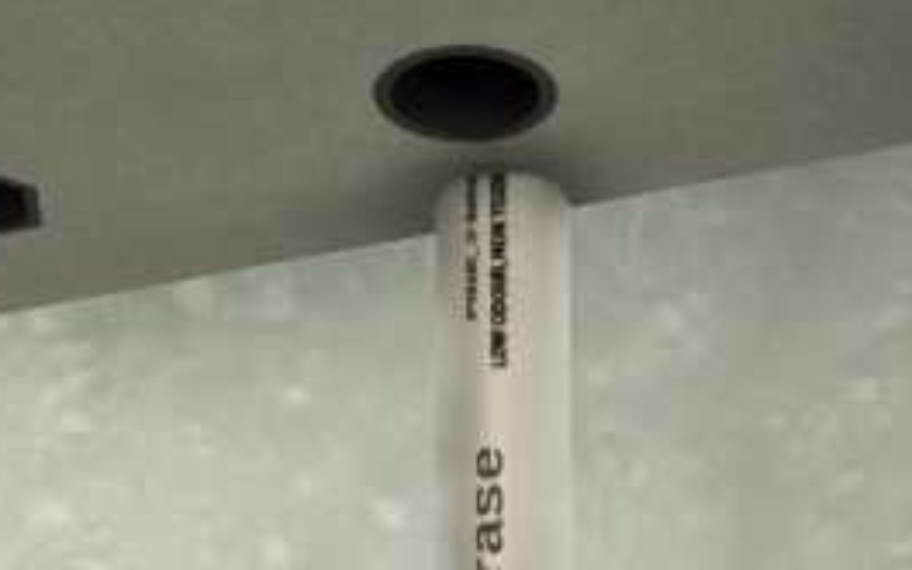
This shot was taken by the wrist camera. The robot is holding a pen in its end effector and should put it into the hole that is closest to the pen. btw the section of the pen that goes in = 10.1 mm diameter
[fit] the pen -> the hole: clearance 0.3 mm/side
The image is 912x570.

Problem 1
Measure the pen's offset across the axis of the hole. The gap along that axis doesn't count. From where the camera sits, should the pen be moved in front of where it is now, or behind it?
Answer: in front
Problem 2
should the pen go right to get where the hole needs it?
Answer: no
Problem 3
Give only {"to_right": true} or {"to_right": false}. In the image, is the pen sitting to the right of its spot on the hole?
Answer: {"to_right": true}
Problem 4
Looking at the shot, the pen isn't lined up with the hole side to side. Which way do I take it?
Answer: Left
